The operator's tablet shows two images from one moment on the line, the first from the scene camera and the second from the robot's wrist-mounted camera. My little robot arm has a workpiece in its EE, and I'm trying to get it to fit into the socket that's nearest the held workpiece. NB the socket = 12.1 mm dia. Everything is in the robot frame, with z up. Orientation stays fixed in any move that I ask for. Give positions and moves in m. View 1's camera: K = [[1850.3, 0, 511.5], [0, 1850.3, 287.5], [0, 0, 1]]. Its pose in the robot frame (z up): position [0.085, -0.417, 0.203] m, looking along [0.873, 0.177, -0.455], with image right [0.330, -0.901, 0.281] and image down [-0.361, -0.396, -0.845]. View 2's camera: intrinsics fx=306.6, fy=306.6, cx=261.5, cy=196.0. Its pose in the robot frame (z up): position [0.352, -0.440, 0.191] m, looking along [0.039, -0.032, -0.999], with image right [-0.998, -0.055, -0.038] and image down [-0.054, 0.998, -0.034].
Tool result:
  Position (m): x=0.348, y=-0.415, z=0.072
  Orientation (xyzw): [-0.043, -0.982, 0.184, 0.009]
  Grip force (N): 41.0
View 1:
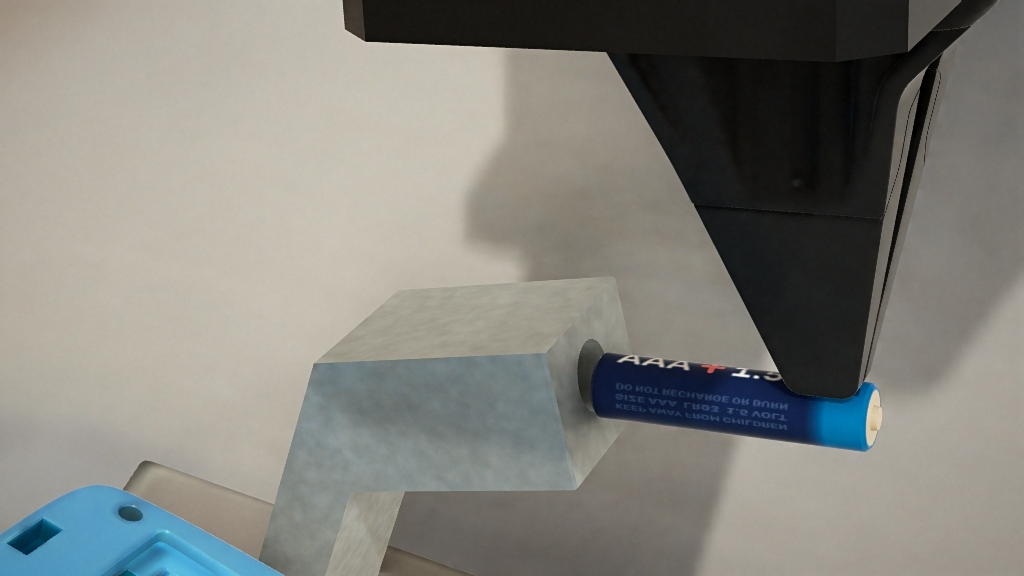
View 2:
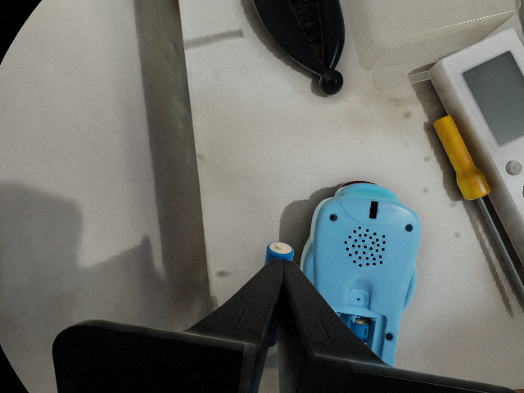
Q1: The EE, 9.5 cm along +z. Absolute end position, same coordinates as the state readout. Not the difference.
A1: x=0.348, y=-0.415, z=0.167
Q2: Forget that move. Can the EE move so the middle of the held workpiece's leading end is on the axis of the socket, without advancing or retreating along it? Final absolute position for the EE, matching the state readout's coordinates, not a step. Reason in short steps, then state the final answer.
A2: Now at x=0.348, y=-0.415, z=0.072
Move by x=0.000, y=0.001, z=0.001
x: 0.348 + 0.000 = 0.348
y: -0.415 + 0.001 = -0.414
z: 0.072 + 0.001 = 0.073
Answer: x=0.348, y=-0.414, z=0.073
